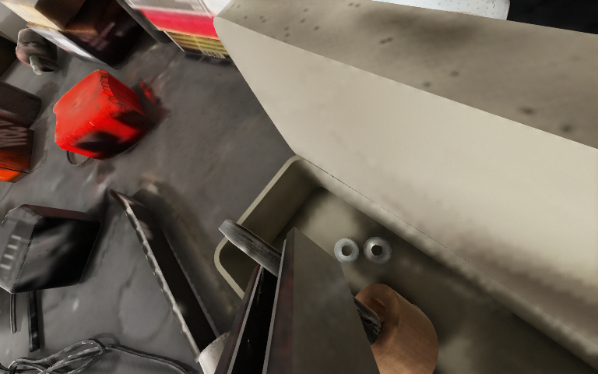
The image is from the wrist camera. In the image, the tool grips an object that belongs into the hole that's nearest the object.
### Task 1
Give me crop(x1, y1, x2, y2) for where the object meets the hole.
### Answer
crop(320, 264, 430, 374)
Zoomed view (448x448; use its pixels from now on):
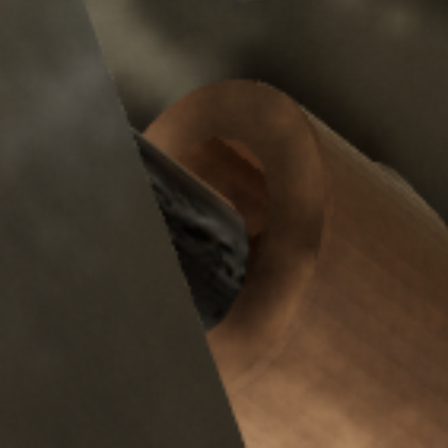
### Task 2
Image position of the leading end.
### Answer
[192, 266]
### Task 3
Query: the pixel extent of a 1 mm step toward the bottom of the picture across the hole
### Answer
10.7
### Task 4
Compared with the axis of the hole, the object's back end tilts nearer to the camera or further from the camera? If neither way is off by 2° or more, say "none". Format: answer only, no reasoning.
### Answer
none
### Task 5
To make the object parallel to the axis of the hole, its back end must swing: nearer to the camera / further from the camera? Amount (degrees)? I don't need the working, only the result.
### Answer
0°
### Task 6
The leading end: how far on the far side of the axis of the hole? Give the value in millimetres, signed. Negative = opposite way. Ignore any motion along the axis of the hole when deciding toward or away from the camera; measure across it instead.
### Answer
-4.8
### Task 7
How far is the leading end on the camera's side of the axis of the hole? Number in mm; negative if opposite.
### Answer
4.8
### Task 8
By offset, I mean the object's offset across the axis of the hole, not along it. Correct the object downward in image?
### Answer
No
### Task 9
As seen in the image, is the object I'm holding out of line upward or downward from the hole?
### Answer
downward
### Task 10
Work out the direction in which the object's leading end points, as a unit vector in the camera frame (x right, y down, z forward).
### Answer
[0.77, 0.62, 0.12]
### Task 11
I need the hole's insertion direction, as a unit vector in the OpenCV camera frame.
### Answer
[0.77, 0.62, 0.13]
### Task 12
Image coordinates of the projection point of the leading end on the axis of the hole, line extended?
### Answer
[181, 207]
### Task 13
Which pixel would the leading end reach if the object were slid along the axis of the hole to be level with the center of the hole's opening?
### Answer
[210, 280]
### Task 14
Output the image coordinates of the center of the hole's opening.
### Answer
[198, 220]
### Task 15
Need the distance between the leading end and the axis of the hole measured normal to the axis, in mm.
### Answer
6.1 mm
